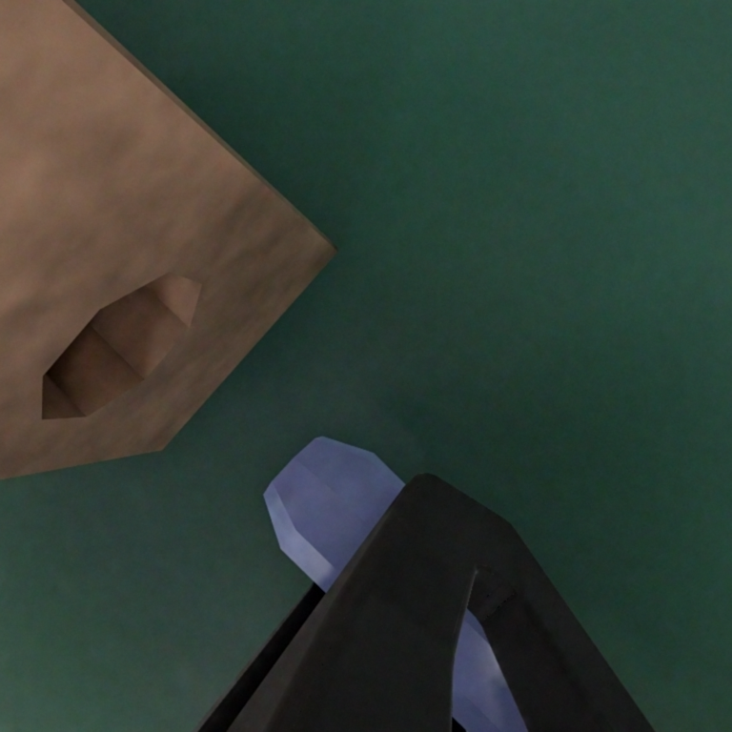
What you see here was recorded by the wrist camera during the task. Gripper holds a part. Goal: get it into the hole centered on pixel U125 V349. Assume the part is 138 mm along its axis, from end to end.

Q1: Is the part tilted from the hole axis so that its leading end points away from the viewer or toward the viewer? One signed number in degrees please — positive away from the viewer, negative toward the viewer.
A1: -1
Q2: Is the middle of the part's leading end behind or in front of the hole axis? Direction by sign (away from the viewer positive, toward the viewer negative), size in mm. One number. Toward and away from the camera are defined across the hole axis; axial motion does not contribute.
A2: +24.4
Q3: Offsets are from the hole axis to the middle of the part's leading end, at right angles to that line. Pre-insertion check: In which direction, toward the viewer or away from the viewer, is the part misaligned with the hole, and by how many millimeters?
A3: Away from the viewer, 24.4 mm
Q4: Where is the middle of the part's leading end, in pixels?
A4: (293, 464)
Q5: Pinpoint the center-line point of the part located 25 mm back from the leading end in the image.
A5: (444, 613)
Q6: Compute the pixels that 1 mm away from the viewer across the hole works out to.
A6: 4.4
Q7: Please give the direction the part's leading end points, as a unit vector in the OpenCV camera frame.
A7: [-0.72, -0.68, 0.13]
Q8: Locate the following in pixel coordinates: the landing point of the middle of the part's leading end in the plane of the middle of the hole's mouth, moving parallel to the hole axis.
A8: (206, 379)
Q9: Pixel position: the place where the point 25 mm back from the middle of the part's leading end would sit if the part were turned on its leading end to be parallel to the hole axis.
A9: (444, 613)
